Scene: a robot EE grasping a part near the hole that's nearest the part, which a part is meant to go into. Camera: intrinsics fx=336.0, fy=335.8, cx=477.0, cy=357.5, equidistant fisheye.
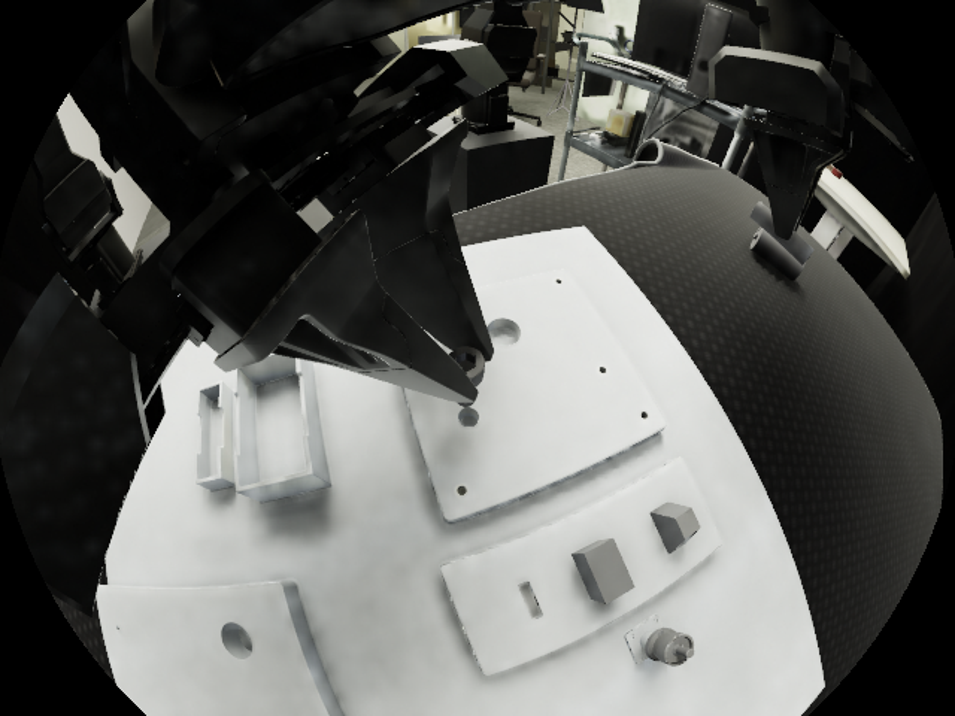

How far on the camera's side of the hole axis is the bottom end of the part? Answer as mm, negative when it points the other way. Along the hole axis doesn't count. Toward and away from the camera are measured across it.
-3.9
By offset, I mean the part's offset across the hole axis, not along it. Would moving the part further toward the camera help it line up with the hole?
Yes
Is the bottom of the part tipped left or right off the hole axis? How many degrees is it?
0.2° left
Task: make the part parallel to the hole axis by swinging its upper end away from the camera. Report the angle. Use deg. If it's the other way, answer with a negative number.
+1.0
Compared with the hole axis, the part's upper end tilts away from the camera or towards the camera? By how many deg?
1.0° towards
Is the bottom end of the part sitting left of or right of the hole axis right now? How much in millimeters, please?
1.1 mm left
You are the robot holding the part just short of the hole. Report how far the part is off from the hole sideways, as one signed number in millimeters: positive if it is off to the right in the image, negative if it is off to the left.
-1.1 mm
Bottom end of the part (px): (465, 397)
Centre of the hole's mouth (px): (468, 417)
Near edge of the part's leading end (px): (465, 407)
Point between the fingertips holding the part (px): (473, 377)
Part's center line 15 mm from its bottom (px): (465, 380)
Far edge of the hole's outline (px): (468, 407)
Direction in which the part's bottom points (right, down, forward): [-0.03, 0.53, 0.85]
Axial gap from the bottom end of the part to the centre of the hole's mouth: 11.0 mm
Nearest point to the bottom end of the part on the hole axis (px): (468, 406)
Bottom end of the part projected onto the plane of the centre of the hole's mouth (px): (465, 409)
